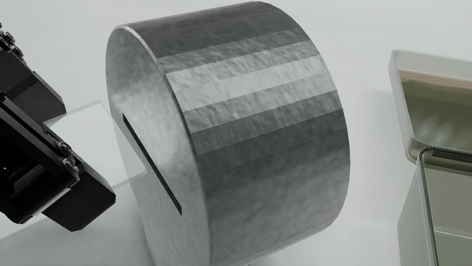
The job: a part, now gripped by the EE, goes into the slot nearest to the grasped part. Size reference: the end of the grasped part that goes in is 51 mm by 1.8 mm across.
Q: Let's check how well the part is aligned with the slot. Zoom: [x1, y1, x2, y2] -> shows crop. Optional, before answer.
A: [50, 6, 310, 266]
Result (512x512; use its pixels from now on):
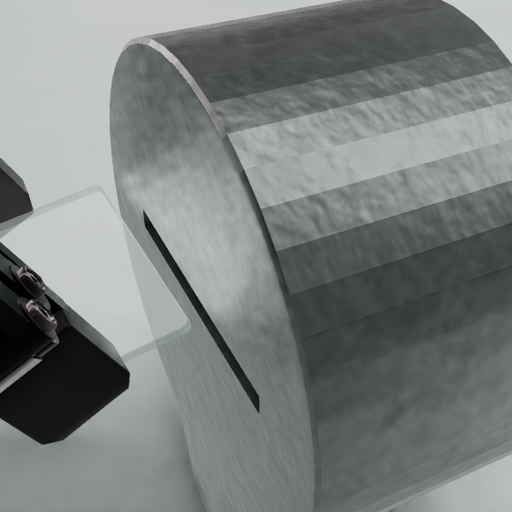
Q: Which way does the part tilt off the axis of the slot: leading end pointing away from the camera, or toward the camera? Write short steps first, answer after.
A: If it were straight, the part would be seen about 78° from end-on
It's seen about 83° from end-on
Its rear end leans 83 - 78 = 5° away from the camera, so its leading end points toward the camera
=> toward
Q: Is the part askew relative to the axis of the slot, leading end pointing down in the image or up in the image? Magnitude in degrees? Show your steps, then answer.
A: Leading end at (142, 249)
10 mm back along its center line: (93, 271)
If it were straight, that would be at (91, 264)
The difference has a component of 7.1 px down in the image
At about 5.31 px/mm, that's 7.1 / 5.31 = 1.3 mm
Its rear end leans asin(1.3 / 10) = 7° that way, so its leading end points up in the image
=> up, 7 degrees
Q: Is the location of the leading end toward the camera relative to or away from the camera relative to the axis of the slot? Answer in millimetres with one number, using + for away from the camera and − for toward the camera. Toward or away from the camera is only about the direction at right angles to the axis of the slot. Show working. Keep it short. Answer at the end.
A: Leading end at (142, 249), slot at (195, 301)
Gap along the axis ≈ 2.5 mm
Pushed straight in, it lands at (155, 246)
Its miss has a component of 22.4 px away from the camera
Scale that way ≈ 1.29 px/mm
Offset = 22.4 / 1.29 = 17.4 mm
=> 17.4
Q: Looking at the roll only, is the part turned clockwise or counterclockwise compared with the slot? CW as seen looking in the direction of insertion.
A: counterclockwise
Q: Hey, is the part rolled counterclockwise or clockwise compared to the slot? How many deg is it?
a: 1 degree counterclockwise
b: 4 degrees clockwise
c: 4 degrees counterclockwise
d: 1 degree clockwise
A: c
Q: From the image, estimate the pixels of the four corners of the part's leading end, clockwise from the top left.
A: (100, 182), (191, 322), (193, 329), (102, 189)
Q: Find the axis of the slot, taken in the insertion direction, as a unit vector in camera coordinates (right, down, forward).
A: [0.86, -0.27, 0.43]
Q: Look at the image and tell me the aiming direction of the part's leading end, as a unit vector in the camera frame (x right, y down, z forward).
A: [0.85, -0.41, 0.33]
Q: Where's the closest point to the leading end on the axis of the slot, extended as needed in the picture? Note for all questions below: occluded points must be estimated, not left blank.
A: (182, 306)
